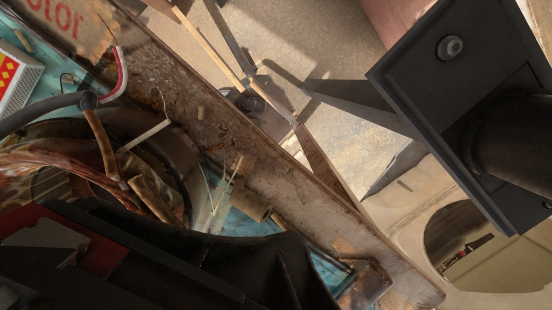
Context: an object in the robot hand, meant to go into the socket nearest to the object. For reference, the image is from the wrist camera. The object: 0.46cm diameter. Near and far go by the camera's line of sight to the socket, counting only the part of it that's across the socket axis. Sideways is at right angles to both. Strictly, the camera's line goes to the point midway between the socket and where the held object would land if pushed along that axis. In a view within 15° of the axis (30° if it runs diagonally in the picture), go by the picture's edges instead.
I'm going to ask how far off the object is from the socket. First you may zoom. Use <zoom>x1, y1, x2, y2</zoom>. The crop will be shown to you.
<zoom>240, 170, 340, 270</zoom>
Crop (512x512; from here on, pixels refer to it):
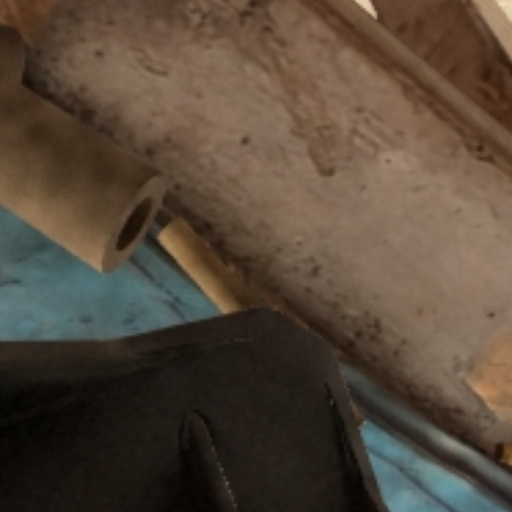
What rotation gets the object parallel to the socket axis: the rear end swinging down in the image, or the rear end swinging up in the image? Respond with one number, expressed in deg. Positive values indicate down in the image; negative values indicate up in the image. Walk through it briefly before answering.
Leading end at x=169, y=228
10 mm back along its center line: x=217, y=281
If it were straight, that would be at x=228, y=266
The difference has a component of 18.6 px down in the image
At about 7.42 px/mm, that's 18.6 / 7.42 = 2.5 mm
Its rear end leans asin(2.5 / 10) = 14° that way, so its leading end points up in the image
So: -14
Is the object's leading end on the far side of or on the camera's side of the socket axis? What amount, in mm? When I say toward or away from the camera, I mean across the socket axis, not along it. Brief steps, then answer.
Leading end at x=169, y=228, socket at x=134, y=223
Gap along the axis ≈ 7.1 mm
Pushed straight in, it lands at x=129, y=202
Its miss has a component of 15.2 px towards the camera
Scale that way ≈ 1.88 px/mm
Offset = 15.2 / 1.88 = 8.1 mm
So: 8.1 mm to the camera's side
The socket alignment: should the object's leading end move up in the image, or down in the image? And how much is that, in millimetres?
2.1 mm down
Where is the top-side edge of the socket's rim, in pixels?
x=151, y=196
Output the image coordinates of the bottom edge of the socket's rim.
x=117, y=252
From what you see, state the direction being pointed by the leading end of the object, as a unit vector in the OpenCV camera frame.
[-0.66, -0.61, 0.43]
